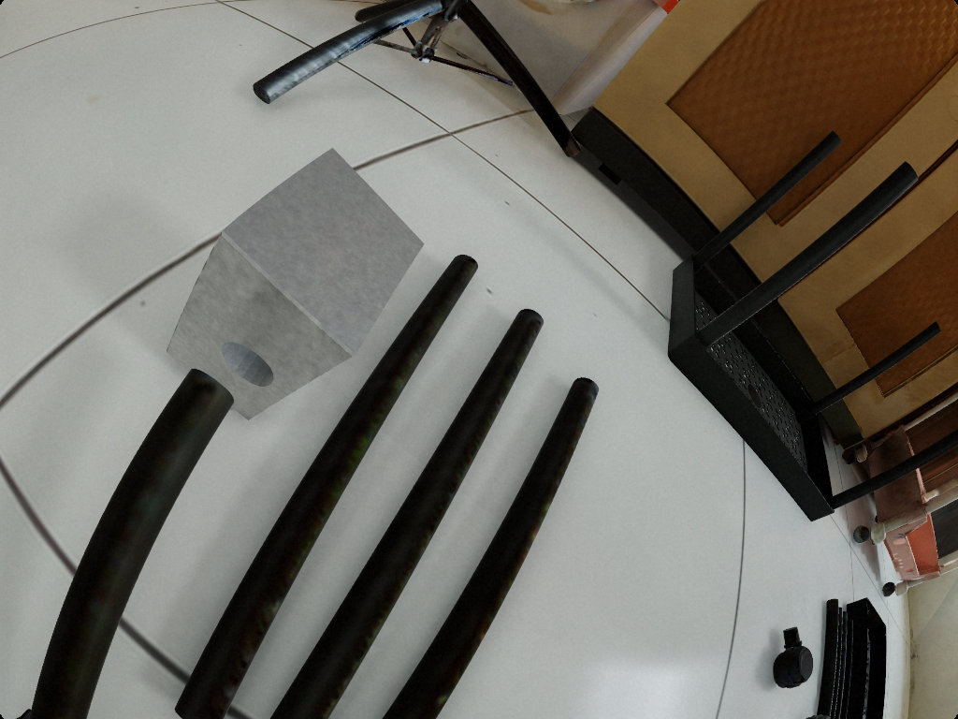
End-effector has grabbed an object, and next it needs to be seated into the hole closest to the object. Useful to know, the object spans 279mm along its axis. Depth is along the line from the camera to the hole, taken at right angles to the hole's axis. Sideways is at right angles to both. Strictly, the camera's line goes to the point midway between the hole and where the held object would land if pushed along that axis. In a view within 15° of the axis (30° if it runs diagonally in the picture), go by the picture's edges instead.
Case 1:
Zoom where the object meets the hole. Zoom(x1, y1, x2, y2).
zoom(20, 250, 390, 620)
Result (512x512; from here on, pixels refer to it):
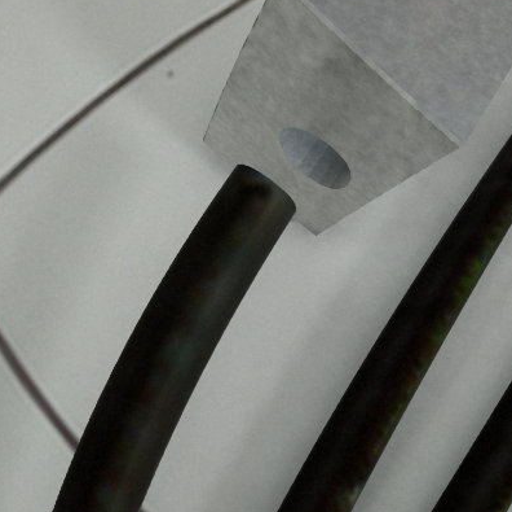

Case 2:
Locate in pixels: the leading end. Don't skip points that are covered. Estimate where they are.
(266, 189)

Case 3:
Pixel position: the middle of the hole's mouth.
(314, 159)

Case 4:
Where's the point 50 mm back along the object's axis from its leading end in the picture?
(154, 381)

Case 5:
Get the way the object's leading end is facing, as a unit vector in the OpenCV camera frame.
[0.29, -0.75, 0.60]

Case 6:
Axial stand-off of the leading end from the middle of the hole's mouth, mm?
16 mm

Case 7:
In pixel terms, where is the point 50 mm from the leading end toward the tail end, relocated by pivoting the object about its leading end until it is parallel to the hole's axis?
(150, 380)

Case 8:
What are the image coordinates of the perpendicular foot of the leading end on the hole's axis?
(280, 208)

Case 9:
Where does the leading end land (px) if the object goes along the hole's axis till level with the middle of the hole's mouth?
(302, 139)

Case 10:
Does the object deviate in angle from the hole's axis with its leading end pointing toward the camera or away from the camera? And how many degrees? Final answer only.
toward, 5°

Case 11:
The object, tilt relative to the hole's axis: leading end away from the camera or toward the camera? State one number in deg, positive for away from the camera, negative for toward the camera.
-5

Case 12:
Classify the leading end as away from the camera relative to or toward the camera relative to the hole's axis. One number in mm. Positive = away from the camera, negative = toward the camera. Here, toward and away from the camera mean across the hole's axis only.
-4

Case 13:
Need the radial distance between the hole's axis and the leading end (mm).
7 mm
